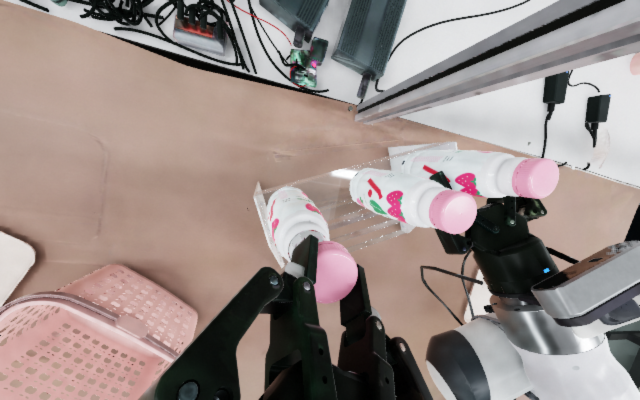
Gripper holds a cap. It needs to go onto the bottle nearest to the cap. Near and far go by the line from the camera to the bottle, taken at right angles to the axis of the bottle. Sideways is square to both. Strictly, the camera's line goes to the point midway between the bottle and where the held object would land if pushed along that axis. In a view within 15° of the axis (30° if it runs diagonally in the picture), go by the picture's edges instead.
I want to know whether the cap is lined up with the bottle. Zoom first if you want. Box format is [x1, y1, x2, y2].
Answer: [270, 210, 380, 320]
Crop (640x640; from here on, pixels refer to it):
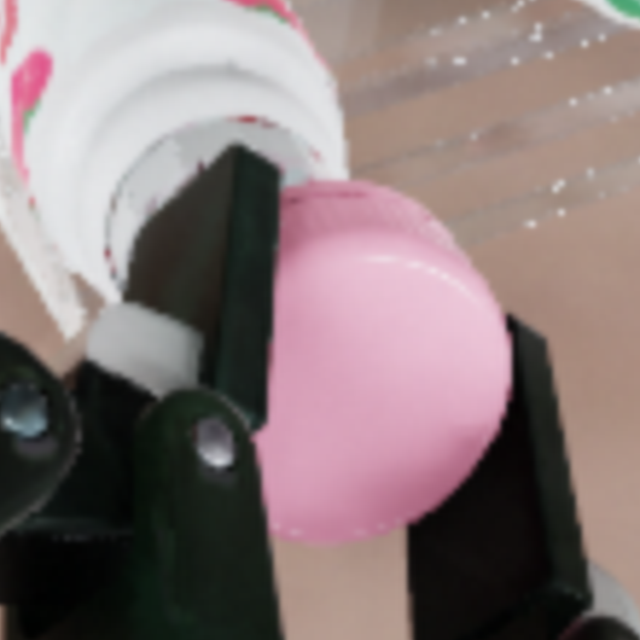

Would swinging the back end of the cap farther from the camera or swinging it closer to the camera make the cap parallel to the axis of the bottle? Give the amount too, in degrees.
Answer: Closer, 2°

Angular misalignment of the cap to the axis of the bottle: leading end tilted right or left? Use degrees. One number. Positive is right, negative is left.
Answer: 1

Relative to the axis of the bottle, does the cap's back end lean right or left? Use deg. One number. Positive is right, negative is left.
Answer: -1

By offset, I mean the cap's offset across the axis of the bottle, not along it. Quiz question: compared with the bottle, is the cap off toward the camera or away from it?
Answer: Away from it

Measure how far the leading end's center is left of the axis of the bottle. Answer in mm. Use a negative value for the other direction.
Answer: -5

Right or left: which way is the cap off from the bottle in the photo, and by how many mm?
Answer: Right, 5 mm
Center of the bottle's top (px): (243, 268)
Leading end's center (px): (319, 329)
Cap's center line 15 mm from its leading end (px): (351, 394)
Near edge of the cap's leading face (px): (253, 200)
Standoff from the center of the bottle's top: 18 mm
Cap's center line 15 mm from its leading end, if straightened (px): (352, 390)
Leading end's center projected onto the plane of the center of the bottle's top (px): (286, 269)
